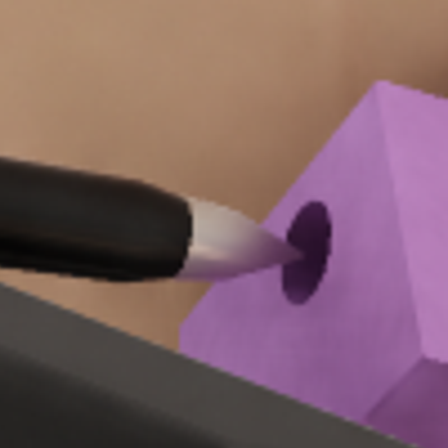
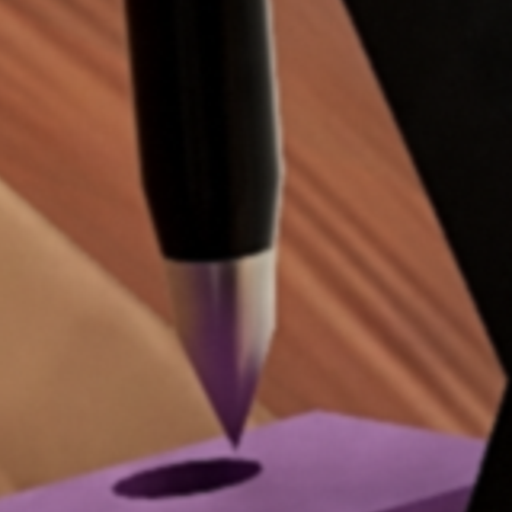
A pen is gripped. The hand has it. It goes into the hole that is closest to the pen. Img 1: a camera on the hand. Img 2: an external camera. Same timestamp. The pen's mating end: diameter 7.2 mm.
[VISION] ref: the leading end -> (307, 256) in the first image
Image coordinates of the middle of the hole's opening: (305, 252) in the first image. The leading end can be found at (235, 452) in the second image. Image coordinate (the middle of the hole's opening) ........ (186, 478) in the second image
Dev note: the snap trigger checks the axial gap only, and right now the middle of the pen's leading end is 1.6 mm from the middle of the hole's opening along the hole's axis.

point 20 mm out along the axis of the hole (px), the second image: (142, 204)

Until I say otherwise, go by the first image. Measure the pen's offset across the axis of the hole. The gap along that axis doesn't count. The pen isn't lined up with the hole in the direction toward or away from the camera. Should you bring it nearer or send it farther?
Farther
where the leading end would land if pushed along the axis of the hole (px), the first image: (320, 259)

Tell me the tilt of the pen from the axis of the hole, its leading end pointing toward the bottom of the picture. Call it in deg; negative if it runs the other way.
-4

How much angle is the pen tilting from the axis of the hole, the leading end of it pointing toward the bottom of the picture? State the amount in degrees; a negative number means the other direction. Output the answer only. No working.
-4

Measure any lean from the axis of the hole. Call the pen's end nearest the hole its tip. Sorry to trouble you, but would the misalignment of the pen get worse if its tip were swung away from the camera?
Yes
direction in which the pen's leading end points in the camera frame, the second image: [0.13, 0.96, 0.26]
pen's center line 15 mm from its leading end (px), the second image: (217, 247)
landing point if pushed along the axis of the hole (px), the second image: (239, 473)
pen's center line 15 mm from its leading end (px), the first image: (173, 236)
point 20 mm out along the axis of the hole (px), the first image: (127, 208)
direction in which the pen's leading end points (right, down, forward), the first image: [0.87, 0.25, 0.44]

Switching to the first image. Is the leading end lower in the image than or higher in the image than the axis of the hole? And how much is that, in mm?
0.4 mm lower

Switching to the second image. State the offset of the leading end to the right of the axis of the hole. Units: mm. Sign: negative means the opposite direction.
3.7

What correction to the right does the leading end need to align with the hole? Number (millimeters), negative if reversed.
-3.7
